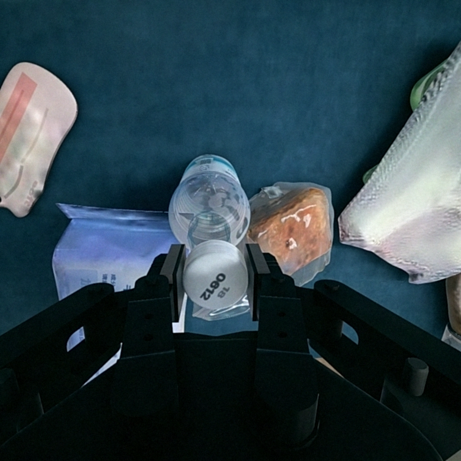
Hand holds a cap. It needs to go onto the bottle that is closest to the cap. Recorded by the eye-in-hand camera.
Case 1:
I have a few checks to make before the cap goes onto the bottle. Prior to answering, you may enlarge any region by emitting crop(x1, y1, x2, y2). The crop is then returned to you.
crop(160, 200, 280, 320)
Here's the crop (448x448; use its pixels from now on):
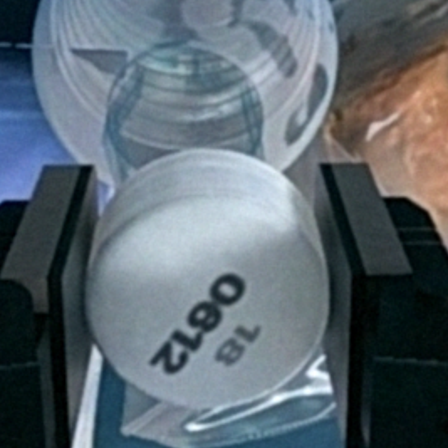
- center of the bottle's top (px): [183, 153]
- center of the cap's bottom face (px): [206, 248]
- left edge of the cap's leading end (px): [94, 249]
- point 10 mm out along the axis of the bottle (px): [183, 180]
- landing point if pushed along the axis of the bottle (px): [205, 176]

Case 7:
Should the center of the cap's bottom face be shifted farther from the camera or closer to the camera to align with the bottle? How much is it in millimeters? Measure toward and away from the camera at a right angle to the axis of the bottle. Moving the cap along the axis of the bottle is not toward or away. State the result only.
4.0 mm closer
